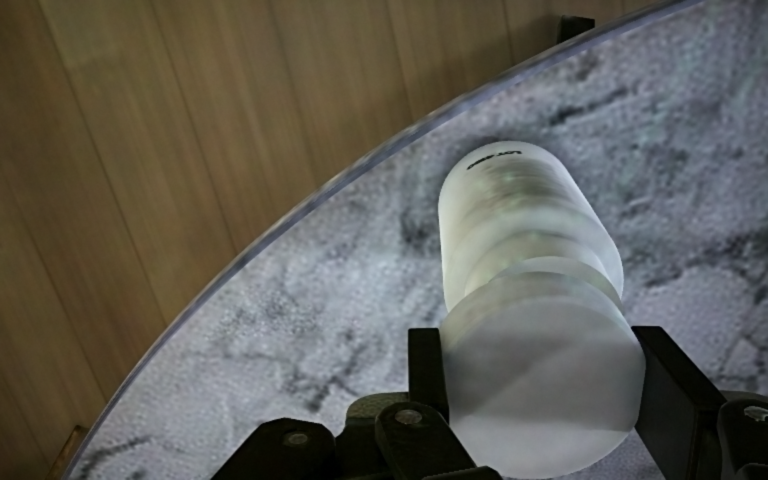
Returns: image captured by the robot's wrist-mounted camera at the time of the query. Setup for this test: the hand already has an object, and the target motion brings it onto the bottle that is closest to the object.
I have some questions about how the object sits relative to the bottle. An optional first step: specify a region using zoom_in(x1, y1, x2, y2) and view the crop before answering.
zoom_in(320, 90, 710, 480)
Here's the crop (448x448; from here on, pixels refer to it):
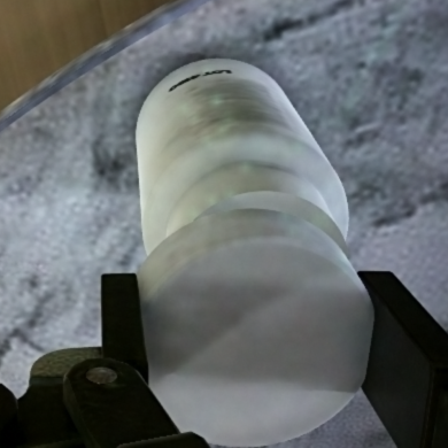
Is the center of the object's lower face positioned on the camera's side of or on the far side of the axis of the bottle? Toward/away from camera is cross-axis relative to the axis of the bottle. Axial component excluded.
Camera's side
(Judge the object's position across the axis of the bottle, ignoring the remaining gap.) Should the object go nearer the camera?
No
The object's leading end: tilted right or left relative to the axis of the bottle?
Left
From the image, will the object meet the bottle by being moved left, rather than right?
No
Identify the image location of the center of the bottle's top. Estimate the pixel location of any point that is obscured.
(258, 271)
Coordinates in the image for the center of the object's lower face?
(241, 313)
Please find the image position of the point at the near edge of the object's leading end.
(210, 212)
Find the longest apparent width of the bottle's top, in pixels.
181
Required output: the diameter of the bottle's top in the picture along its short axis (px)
153
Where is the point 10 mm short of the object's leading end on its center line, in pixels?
(251, 340)
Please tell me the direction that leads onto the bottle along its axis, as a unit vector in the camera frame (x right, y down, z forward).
[0.05, -0.38, 0.92]
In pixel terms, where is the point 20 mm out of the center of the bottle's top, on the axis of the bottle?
(274, 319)
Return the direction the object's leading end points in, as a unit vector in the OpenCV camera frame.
[0.00, -0.36, 0.93]
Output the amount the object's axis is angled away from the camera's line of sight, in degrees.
33
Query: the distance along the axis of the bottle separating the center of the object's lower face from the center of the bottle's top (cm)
2.32
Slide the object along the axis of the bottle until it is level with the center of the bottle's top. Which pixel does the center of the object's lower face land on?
(226, 258)
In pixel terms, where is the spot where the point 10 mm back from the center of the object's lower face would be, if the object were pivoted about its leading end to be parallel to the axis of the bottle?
(248, 341)
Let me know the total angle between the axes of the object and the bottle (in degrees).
3
